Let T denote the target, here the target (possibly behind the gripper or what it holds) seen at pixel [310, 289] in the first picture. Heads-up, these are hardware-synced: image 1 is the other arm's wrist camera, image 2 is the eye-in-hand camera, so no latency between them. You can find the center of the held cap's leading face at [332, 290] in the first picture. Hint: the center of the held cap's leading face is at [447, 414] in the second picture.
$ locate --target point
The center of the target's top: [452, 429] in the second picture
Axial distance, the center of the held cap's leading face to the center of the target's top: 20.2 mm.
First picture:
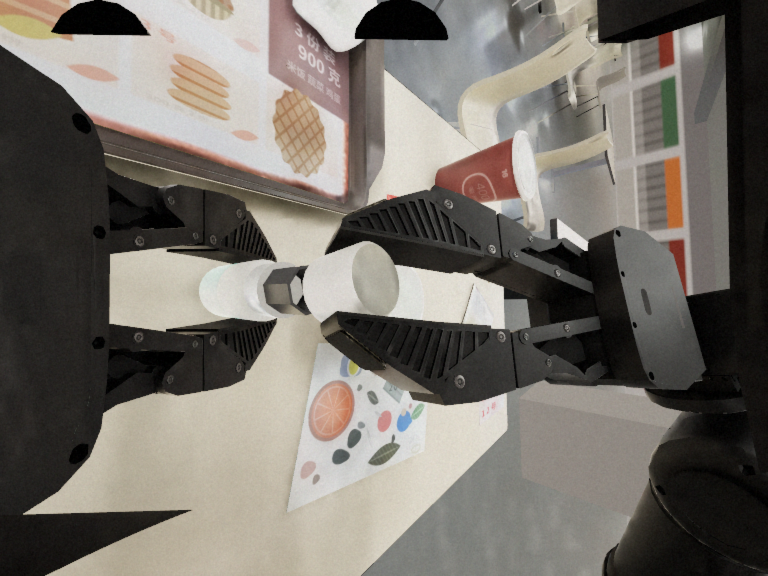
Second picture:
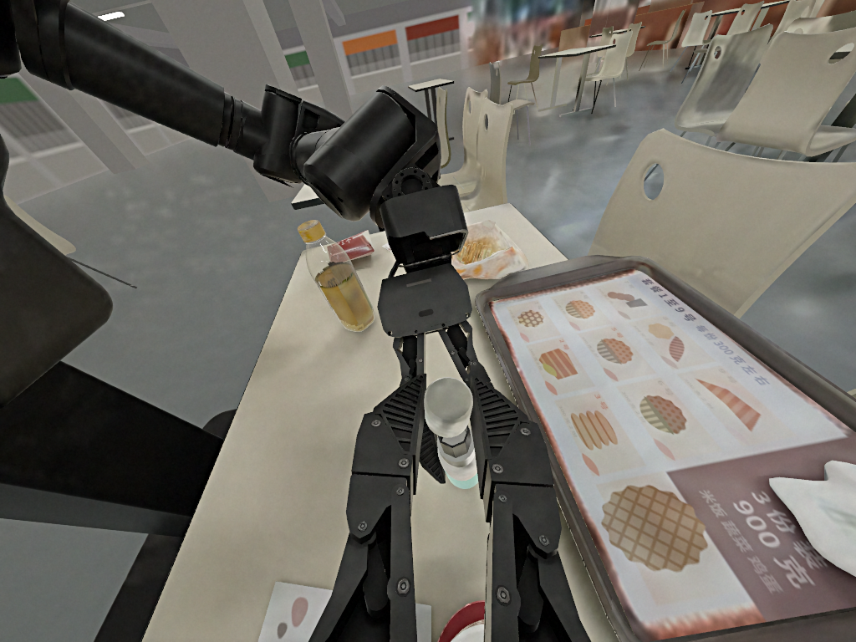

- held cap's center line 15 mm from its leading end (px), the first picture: [357, 284]
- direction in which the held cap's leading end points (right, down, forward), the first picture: [-0.77, 0.17, 0.61]
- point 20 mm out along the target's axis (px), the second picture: [449, 418]
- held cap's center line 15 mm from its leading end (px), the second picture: [447, 405]
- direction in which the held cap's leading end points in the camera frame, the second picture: [0.02, 0.67, 0.74]
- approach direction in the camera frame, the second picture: [0.18, 0.68, 0.71]
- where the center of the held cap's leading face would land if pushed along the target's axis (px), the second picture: [450, 426]
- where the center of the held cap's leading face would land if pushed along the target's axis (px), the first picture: [305, 291]
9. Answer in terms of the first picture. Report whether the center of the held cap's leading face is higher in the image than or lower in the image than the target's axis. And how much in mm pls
0.7 mm lower
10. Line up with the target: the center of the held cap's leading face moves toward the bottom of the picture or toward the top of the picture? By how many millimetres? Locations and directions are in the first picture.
0.7 mm up
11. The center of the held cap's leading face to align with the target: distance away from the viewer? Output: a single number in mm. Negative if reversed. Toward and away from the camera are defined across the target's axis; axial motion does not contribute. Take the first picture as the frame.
2.8
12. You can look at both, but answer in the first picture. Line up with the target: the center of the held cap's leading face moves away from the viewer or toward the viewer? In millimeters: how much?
2.8 mm away
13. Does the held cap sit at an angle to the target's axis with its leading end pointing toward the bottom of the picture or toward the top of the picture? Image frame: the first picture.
down
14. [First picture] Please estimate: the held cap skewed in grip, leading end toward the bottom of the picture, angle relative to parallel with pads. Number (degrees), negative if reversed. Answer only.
0
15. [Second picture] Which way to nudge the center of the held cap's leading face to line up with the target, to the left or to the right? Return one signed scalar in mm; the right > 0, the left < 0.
0.5
